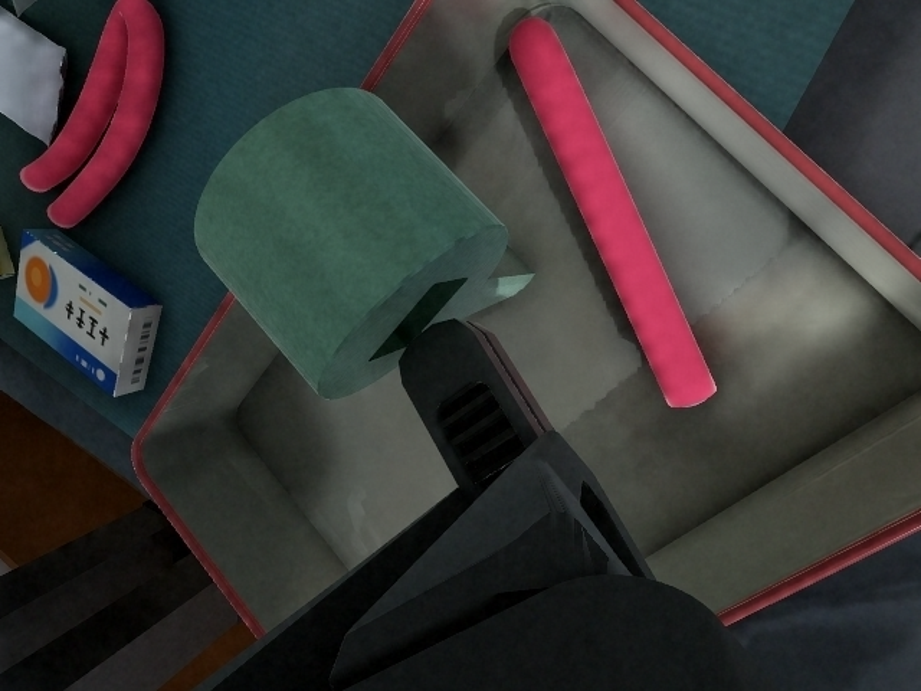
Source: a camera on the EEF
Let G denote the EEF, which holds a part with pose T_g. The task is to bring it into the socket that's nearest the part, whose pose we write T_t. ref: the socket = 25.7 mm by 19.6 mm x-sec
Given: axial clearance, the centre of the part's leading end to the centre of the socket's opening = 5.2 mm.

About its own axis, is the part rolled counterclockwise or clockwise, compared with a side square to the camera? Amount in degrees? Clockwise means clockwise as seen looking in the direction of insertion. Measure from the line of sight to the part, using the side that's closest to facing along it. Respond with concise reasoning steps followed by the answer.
Across its leading end, its midline runs from (413, 351) to (458, 316)
Square to the camera, that would run from (409, 349) to (461, 318)
So it's rolled about 22° counterclockwise
Final answer: counterclockwise, 22 degrees
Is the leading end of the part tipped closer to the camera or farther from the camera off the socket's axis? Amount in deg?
farther, 7 degrees
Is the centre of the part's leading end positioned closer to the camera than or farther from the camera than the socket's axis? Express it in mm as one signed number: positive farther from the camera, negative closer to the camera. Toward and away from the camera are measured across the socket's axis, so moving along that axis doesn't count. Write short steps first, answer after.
Leading end at (435, 334), socket at (419, 318)
Gap along the axis ≈ 5.2 mm
Pushed straight in, it lands at (420, 318)
Its miss has a component of 0.3 px farther from the camera
Scale that way ≈ 1.0 px/mm
Offset = 0.3 / 1.0 = 0.3 mm
Final answer: +0.3
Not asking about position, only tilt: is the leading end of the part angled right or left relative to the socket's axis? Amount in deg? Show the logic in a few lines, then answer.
Leading end at (435, 334)
30 mm back along its center line: (501, 446)
If it were straight, that would be at (522, 430)
The difference has a component of 26.2 px left
At about 4.48 px/mm, that's 26.2 / 4.48 = 5.8 mm
Its back end leans asin(5.8 / 30) = 11° that way, so its leading end points right
Final answer: right, 11 degrees
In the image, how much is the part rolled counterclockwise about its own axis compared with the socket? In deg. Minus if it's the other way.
-8
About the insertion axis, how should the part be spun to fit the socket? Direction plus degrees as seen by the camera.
CCW 8°
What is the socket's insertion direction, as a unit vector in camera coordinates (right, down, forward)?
[-0.67, -0.73, 0.15]
